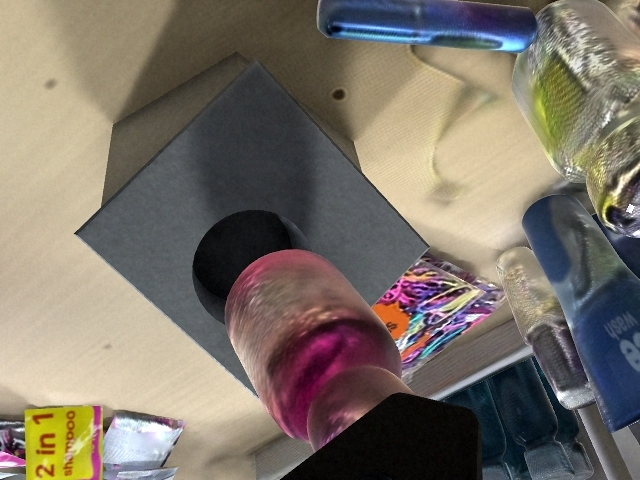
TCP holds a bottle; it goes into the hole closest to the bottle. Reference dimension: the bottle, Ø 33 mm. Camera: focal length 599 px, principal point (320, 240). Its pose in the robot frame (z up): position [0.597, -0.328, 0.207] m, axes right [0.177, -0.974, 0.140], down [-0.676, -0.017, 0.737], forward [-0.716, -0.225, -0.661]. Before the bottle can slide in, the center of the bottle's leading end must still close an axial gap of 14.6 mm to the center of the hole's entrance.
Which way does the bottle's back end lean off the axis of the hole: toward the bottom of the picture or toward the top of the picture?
Down
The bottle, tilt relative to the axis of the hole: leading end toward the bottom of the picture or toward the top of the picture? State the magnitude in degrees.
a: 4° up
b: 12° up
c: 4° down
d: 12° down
b
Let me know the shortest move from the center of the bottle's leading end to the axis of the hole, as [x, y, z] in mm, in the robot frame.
[4.5, 6.0, -3.9]
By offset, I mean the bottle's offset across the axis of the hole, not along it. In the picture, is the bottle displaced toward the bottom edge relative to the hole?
Yes
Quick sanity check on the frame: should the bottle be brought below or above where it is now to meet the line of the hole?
Above
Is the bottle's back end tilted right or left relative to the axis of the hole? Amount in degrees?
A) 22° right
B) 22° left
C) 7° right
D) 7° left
C
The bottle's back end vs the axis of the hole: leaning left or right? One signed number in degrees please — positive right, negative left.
7
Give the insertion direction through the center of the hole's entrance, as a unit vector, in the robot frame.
[-0.65, 0.00, -0.76]
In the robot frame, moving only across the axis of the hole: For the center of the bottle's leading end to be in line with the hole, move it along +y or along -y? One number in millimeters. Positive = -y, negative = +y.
-6.0
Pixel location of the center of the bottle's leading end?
(283, 302)
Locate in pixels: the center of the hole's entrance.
(254, 271)
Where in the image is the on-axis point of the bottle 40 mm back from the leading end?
(337, 383)
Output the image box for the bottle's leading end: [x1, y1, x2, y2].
[225, 247, 337, 354]
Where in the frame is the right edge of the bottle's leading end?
(337, 296)
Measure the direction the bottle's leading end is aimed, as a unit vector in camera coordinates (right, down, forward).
[-0.33, -0.32, 0.89]
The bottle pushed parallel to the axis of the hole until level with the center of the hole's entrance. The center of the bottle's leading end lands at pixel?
(275, 291)
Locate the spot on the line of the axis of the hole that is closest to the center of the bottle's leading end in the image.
(261, 280)
